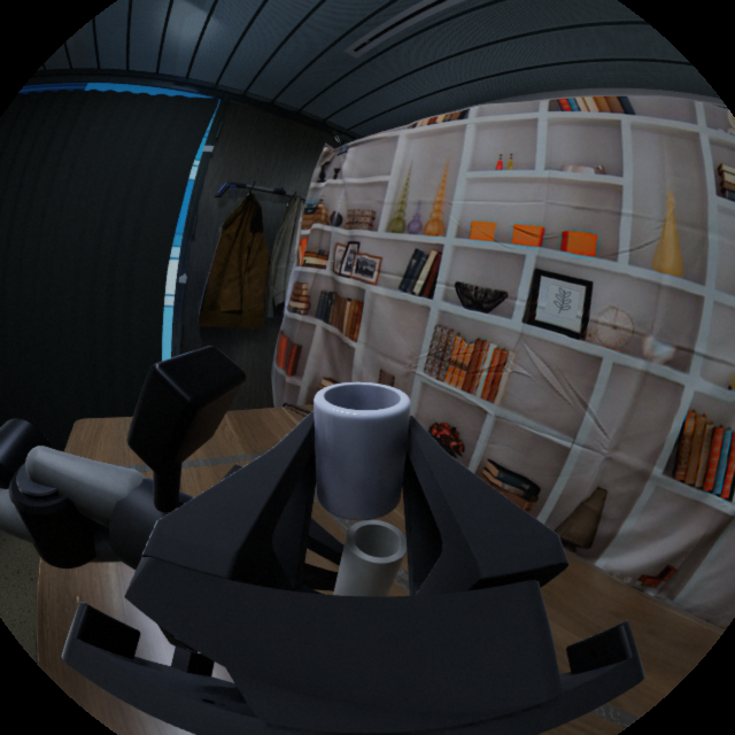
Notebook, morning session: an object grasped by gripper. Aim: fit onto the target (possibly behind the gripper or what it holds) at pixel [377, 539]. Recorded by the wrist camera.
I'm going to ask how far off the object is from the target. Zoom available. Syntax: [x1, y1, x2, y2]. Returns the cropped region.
[210, 400, 460, 650]
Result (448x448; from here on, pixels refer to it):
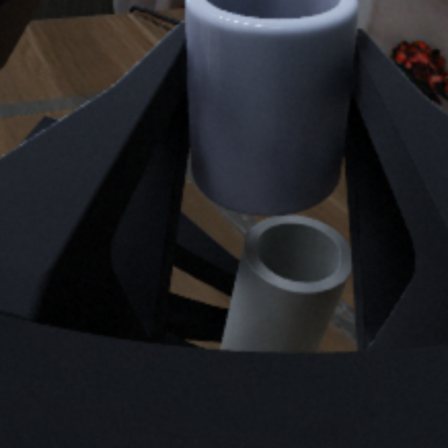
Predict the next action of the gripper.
Swing the object's top 7.7 degrees to the right, pivoting on its lower end. Move the object 12 mm to the right and 5 mm nearer to the camera. Then guide it straight on.
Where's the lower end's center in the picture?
(266,169)
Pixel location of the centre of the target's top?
(299,250)
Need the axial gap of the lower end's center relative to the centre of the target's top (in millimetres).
18 mm
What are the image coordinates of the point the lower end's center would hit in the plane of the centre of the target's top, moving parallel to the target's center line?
(254,224)
